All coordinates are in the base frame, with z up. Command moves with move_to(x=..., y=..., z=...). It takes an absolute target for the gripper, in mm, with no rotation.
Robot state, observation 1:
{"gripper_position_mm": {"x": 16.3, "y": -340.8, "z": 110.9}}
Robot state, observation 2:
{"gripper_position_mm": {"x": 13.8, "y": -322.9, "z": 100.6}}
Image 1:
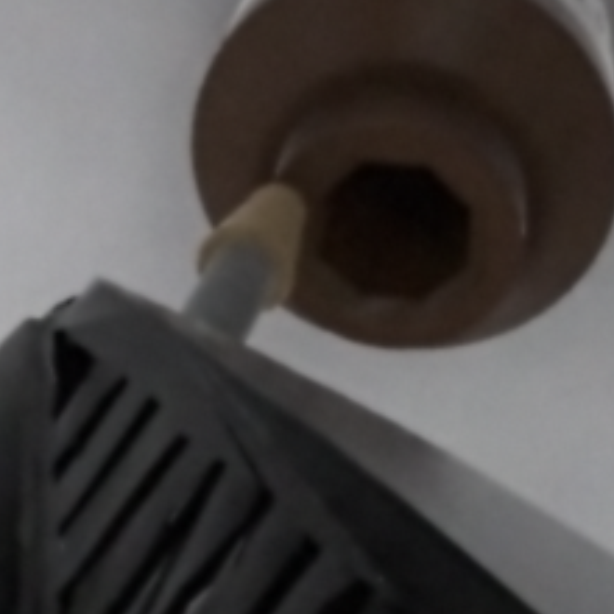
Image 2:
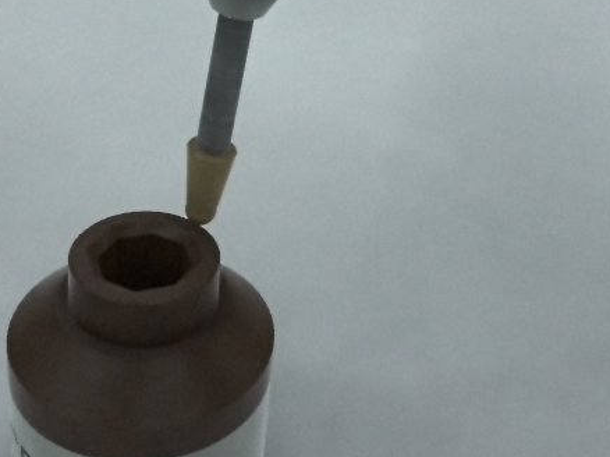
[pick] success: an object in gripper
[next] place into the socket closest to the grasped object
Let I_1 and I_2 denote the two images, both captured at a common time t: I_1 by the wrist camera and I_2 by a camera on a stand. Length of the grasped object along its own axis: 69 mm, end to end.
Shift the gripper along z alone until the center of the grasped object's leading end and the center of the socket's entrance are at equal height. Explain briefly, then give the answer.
Now at {"x": 13.8, "y": -322.9, "z": 100.6}
Move by {"x": 0.0, "y": 0.0, "z": -1.5}
x: 13.8 + 0.0 = 13.8
y: -322.9 + 0.0 = -322.9
z: 100.6 - 1.5 = 99.1
Answer: move_to(x=13.8, y=-322.9, z=99.1)

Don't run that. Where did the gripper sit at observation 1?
{"x": 16.3, "y": -340.8, "z": 110.9}

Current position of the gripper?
{"x": 13.8, "y": -322.9, "z": 100.6}
